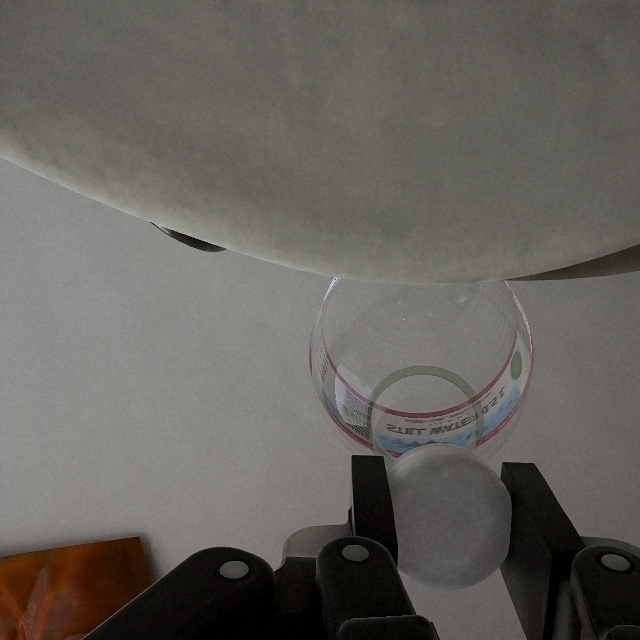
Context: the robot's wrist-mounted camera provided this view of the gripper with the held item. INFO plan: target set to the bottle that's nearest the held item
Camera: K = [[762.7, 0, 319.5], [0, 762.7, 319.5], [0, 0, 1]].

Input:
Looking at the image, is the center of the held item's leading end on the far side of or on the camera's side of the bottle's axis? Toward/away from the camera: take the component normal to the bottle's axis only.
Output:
Far side

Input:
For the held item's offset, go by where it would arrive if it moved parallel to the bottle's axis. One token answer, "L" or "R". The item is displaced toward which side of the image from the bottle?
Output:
R

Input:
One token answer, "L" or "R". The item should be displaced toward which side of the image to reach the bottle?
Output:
L

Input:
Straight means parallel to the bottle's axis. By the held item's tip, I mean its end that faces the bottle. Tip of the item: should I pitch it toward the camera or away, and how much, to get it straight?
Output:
Toward, 14°

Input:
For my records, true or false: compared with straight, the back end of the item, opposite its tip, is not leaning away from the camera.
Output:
True

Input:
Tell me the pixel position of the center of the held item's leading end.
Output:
(439, 509)

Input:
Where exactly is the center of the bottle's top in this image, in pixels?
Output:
(424, 442)

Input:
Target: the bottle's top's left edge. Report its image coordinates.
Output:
(372, 445)

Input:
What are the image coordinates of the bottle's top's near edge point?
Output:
(420, 394)

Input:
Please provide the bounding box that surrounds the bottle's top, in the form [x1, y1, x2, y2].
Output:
[372, 394, 476, 489]

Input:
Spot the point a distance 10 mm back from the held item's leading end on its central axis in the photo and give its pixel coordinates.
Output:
(446, 522)

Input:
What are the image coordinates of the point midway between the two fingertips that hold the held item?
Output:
(438, 500)

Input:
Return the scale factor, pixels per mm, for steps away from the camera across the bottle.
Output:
4.2

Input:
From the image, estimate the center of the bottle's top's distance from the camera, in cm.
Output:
16.9 cm

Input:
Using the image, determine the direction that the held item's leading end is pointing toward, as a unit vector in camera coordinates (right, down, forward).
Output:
[0.02, -0.02, 1.00]

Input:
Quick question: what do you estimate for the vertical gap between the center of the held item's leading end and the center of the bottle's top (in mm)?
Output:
5.9 mm

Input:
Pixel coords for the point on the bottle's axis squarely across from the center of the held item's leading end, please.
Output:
(424, 454)

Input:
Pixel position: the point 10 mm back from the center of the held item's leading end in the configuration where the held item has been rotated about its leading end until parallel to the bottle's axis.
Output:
(441, 534)

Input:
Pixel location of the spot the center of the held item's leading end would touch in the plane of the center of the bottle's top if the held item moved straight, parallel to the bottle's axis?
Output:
(438, 495)
